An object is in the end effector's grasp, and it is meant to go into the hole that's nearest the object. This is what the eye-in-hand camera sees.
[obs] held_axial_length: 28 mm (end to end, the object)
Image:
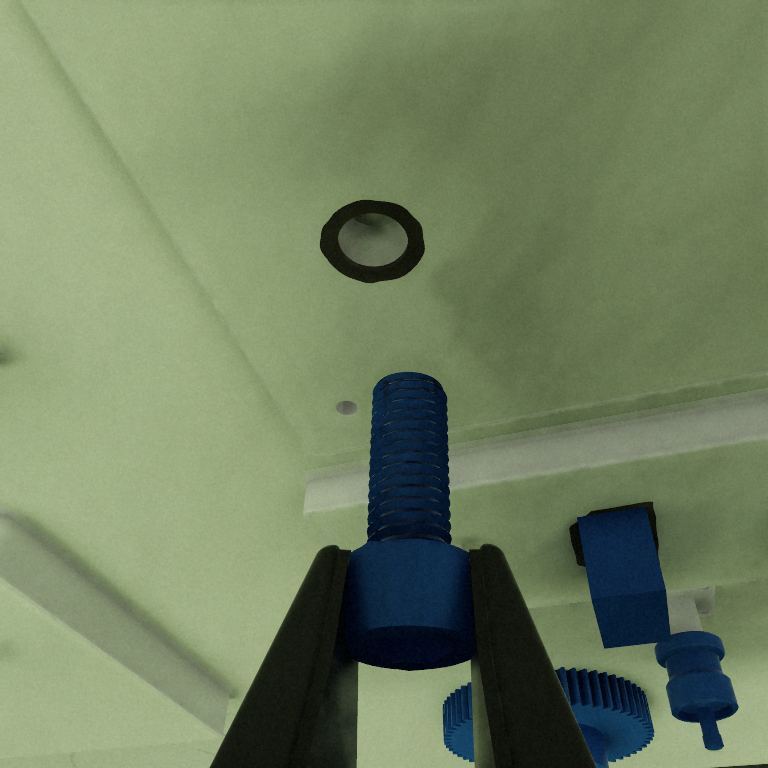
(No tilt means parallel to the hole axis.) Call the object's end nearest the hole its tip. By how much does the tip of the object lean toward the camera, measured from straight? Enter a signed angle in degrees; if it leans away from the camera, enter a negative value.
6°
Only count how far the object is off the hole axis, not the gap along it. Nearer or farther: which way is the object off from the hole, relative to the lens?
Farther
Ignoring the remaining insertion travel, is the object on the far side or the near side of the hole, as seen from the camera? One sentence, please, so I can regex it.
It is on the far side.
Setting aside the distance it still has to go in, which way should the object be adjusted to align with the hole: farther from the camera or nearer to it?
Nearer
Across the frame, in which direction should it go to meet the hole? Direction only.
left
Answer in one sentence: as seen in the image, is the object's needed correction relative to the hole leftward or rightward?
Its needed correction is leftward.
